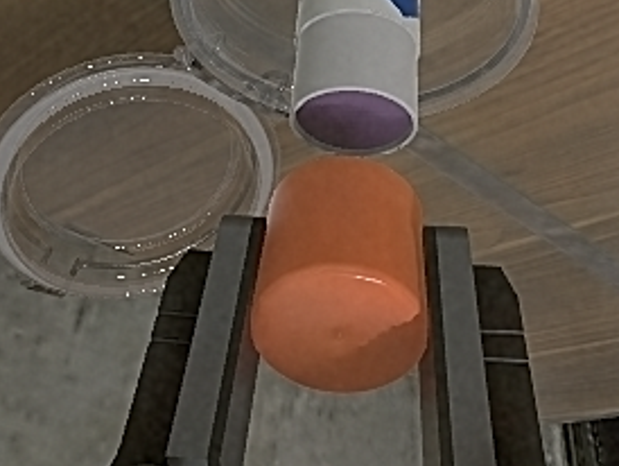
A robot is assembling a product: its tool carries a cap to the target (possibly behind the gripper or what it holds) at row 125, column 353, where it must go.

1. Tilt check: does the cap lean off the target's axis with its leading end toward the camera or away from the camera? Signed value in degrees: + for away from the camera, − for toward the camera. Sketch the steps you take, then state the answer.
If it were straight, the cap would be seen about 65° from end-on
It's seen about 43° from end-on
Its tail end leans 65 - 43 = 22° toward the camera, so its leading end points away from the camera
=> +22
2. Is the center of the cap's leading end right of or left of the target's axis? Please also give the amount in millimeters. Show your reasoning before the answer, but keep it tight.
Leading end at (345, 217), target at (353, 125)
Gap along the axis ≈ 18.9 mm
Pushed straight on, it lands at (350, 125)
Its miss has a component of 3.1 px left
Scale that way ≈ 5.15 px/mm
Offset = 3.1 / 5.15 = 0.6 mm
=> left, 0.6 mm
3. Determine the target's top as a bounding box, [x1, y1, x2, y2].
[288, 88, 417, 157]
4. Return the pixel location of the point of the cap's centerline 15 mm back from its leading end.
(341, 284)
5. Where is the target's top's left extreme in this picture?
(288, 121)
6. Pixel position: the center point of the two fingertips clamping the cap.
(341, 288)
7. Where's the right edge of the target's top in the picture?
(418, 128)
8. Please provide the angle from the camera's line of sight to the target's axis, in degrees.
58°
